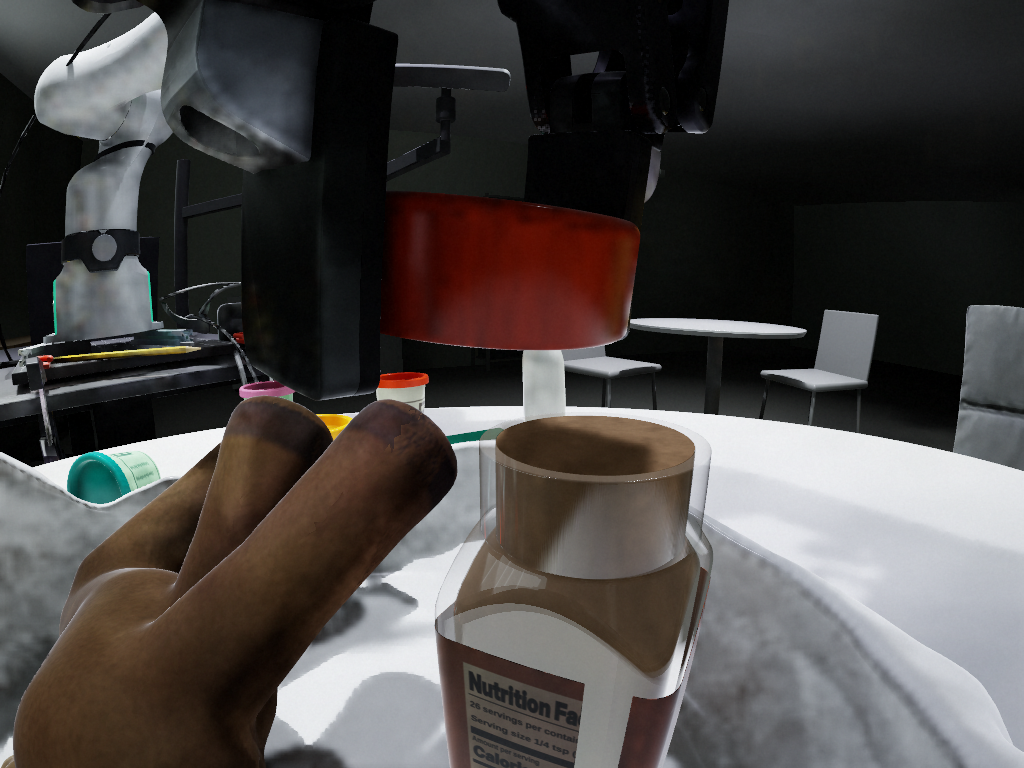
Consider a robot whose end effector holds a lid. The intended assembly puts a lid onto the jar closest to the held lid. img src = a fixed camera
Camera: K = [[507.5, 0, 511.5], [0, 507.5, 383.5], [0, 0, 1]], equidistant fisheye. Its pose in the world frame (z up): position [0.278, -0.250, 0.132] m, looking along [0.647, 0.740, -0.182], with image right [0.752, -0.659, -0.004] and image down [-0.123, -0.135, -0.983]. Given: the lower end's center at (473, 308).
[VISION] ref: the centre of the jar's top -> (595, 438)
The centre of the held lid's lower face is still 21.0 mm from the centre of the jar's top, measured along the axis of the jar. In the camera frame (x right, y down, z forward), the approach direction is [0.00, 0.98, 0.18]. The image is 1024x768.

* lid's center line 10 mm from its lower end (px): (480, 239)
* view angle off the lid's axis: 80°
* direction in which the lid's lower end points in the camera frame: [-0.12, 0.94, 0.32]
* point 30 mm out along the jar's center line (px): (599, 250)
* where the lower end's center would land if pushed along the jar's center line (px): (475, 449)

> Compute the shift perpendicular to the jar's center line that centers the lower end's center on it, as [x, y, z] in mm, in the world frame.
[17.8, -8.6, 0.0]

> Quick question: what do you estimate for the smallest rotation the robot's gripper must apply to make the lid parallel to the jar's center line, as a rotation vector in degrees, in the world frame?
[-11, 0, 0]

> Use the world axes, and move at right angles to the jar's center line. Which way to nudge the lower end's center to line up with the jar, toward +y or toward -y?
-y

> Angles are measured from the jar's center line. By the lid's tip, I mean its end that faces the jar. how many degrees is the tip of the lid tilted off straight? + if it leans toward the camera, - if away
-8°

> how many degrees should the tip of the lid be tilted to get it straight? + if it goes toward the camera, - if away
+8°

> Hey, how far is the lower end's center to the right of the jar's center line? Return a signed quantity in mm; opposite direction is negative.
-18.7

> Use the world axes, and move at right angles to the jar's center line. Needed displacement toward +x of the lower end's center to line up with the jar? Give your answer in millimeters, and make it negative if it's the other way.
17.8

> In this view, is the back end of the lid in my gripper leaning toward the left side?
No

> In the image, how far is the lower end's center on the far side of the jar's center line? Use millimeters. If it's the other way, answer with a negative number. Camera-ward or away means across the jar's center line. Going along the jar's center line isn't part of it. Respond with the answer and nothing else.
-6.3

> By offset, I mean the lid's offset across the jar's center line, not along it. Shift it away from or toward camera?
Away
